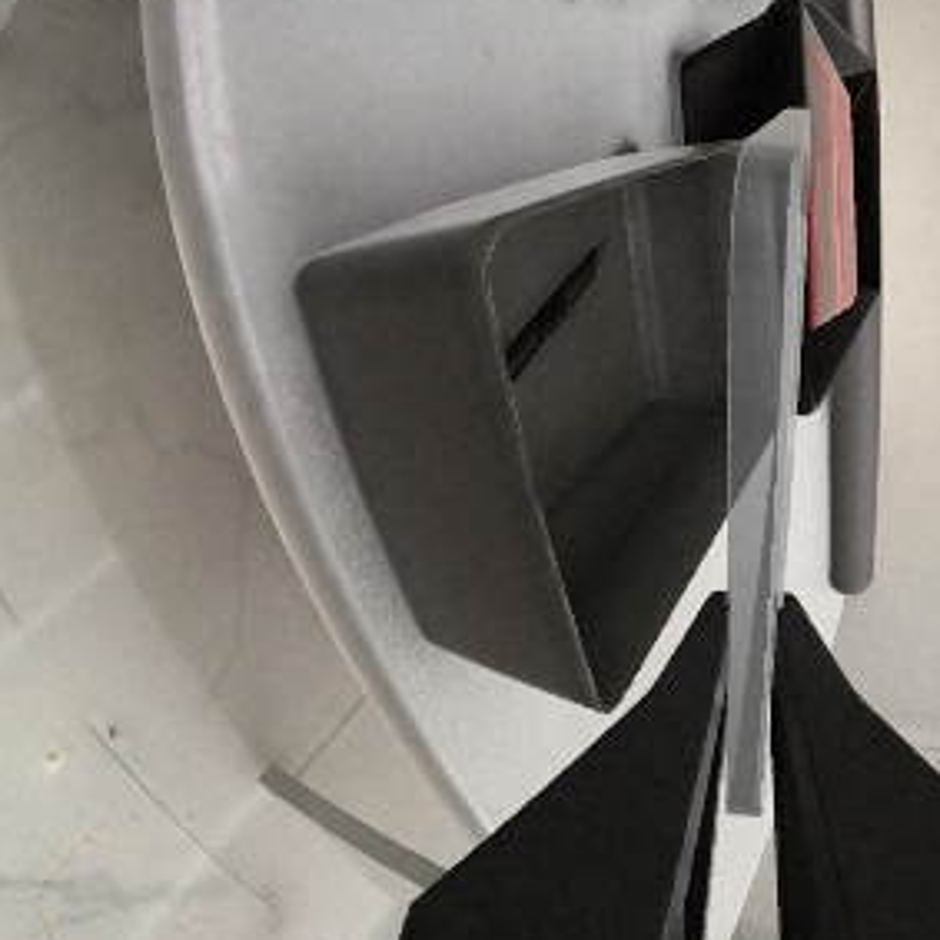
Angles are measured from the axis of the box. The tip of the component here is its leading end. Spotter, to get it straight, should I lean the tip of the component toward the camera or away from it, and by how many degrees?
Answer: Away from the camera, 13°
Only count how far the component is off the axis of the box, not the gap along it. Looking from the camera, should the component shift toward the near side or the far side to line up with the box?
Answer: Far side
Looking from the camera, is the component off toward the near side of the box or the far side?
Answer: Near side
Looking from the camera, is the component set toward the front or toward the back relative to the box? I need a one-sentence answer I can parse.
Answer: It is set toward the front.
